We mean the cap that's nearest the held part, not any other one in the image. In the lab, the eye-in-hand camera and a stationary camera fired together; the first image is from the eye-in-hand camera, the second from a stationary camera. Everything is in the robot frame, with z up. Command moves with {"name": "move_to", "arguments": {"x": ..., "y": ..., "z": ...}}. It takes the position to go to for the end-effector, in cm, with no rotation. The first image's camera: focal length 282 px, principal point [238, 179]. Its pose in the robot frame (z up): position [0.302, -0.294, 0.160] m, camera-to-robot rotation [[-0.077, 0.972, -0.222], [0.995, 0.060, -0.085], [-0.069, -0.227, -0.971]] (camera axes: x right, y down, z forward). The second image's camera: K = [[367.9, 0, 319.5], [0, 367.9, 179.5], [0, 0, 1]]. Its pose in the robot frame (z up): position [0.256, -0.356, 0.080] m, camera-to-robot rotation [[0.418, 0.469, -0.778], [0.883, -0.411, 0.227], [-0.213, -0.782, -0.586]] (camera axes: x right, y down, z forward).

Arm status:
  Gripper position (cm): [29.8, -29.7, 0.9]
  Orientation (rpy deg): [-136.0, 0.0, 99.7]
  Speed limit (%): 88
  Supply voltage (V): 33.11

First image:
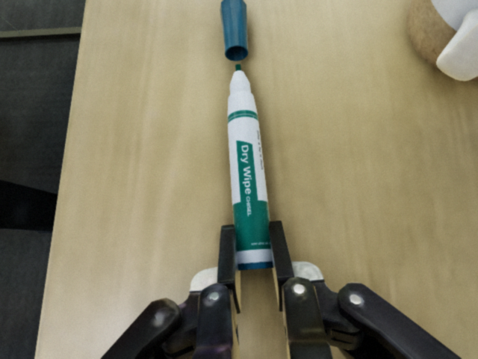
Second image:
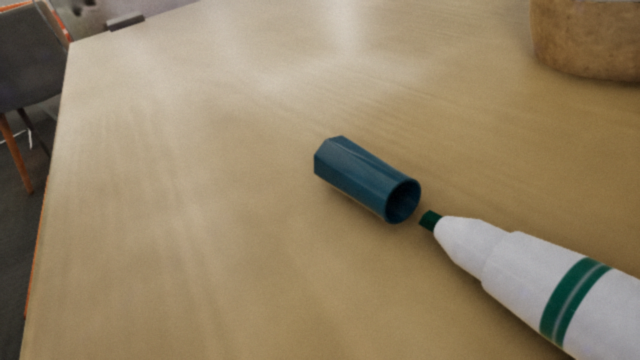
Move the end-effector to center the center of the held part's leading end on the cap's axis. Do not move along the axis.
{"name": "move_to", "arguments": {"x": 29.8, "y": -29.7, "z": 1.1}}
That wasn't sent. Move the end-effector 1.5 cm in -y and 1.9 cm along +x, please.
{"name": "move_to", "arguments": {"x": 31.7, "y": -31.2, "z": 0.9}}
